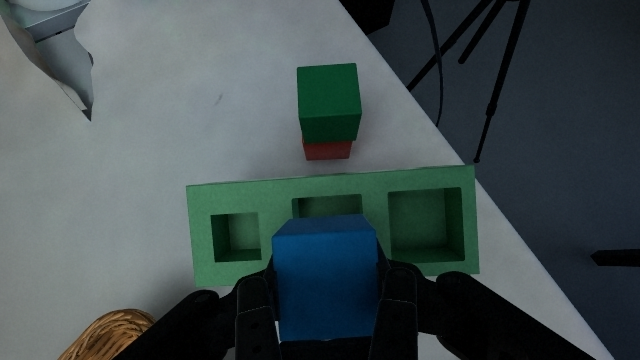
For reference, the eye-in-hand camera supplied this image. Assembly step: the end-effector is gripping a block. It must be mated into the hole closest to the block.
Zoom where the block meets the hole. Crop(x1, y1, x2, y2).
crop(220, 150, 420, 350)
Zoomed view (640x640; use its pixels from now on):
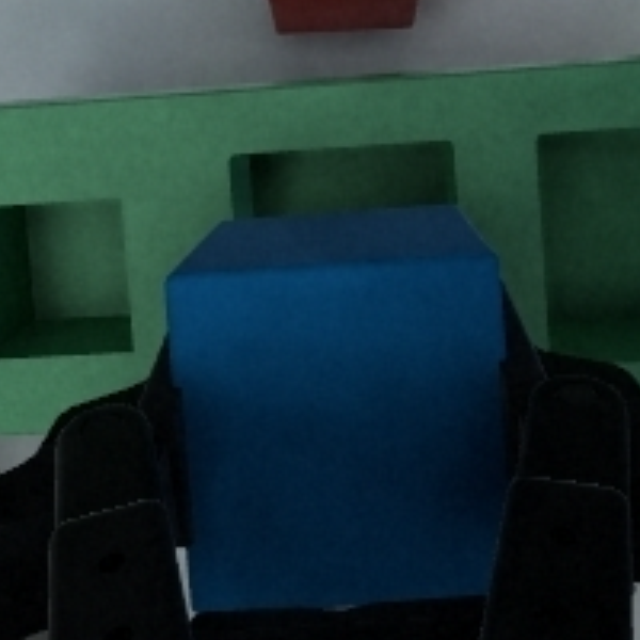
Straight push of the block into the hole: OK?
No. Move the block 1 mm to the left and 11 mm toward the viewer. Then slide it straight in.
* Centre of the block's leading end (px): (346, 334)
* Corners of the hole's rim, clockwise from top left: (227, 154), (453, 139), (469, 371), (245, 382)
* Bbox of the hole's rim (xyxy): [227, 139, 469, 382]
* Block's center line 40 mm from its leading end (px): (343, 412)
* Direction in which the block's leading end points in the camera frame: [0.04, -0.02, 1.00]
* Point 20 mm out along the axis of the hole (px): (345, 287)
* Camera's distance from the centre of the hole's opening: 18.9 cm
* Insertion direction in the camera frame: [0.06, -0.05, 1.00]
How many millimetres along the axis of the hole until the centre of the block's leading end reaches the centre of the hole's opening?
Unclear when looking along the axis: about 4 to 24 mm. A look from the side would settle it.
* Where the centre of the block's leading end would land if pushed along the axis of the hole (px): (348, 310)
